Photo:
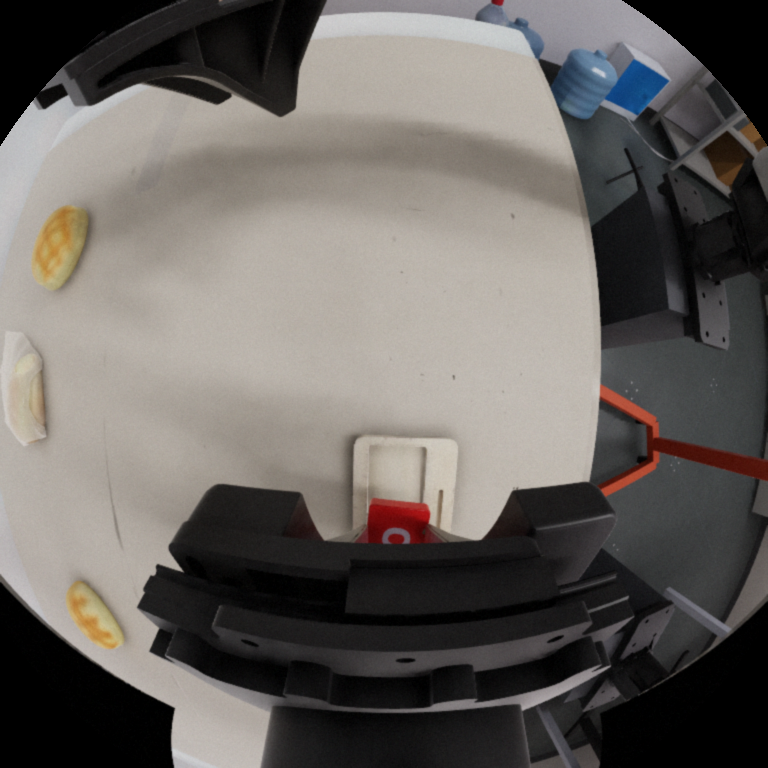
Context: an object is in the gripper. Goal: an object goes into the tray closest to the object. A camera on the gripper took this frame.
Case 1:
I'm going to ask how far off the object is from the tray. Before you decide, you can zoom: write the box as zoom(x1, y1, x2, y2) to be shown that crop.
zoom(310, 330, 550, 570)
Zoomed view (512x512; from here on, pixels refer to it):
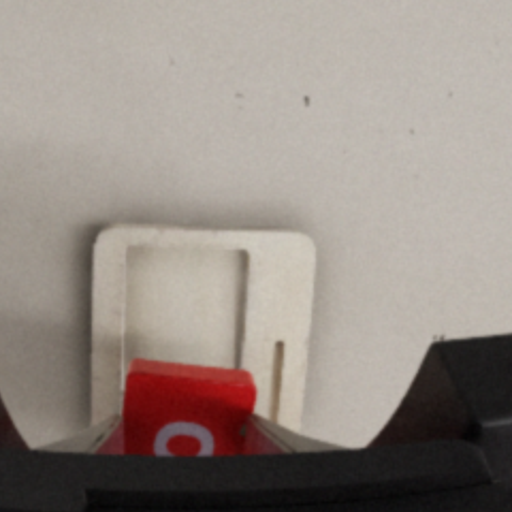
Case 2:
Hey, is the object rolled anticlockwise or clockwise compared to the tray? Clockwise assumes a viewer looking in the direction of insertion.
clockwise
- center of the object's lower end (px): x=184, y=419
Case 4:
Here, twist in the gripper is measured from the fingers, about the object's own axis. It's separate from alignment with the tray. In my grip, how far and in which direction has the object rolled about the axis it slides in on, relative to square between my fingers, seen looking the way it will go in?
7° clockwise
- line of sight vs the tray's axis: 22 degrees
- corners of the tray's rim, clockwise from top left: x=124, y=244, x=250, y=248, x=234, y=469, x=119, y=466
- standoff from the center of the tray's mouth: 21 mm
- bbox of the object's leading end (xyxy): [116, 356, 254, 476]
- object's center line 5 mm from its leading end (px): x=184, y=428
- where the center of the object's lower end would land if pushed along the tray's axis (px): x=182, y=387
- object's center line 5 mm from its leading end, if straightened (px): x=184, y=428
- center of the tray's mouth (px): x=182, y=365
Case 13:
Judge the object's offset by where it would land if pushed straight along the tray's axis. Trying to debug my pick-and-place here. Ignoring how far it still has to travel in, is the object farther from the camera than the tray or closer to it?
Farther
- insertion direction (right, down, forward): [0.02, -0.01, 1.00]
